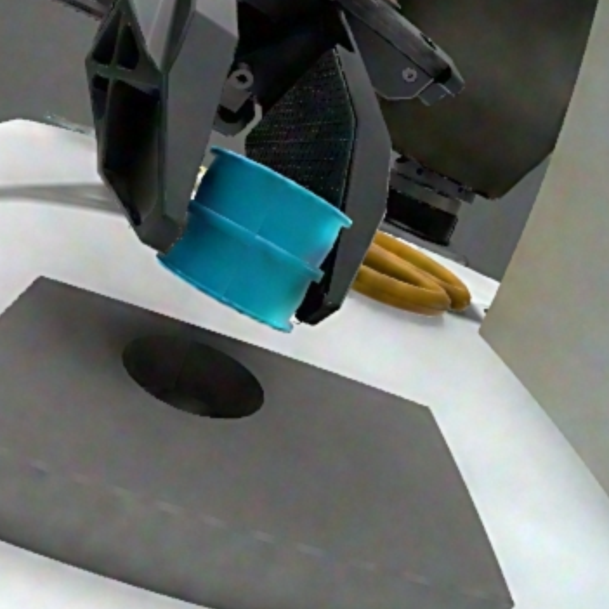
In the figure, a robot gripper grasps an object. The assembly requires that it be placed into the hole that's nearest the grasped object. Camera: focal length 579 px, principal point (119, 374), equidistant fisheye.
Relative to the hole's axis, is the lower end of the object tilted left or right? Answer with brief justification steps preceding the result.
Lower end at (223, 292)
10 mm back along its center line: (259, 226)
If it were straight, that would be at (248, 223)
The difference has a component of 11.7 px right
At about 7.8 px/mm, that's 11.7 / 7.8 = 1.5 mm
Its top leans asin(1.5 / 10) = 9° that way, so its lower end points left
Final answer: left

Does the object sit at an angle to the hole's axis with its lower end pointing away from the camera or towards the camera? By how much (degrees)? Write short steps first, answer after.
If it were straight, the object would be seen about 71° from end-on
It's seen about 83° from end-on
Its top leans 83 - 71 = 12° away from the camera, so its lower end points towards the camera
Final answer: 12° towards

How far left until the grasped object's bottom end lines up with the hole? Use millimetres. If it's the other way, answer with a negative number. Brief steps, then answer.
Lower end at (223, 292), hole at (194, 373)
Gap along the axis ≈ 12.8 mm
Pushed straight in, it lands at (194, 373)
Its miss has a component of 0.1 px left
Scale that way ≈ 7.05 px/mm
Offset = 0.1 / 7.05 = 0.0 mm
Final answer: 0.0

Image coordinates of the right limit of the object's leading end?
(291, 330)

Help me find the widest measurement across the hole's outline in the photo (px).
150

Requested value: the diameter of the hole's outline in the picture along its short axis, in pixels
70

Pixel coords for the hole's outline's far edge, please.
(205, 344)
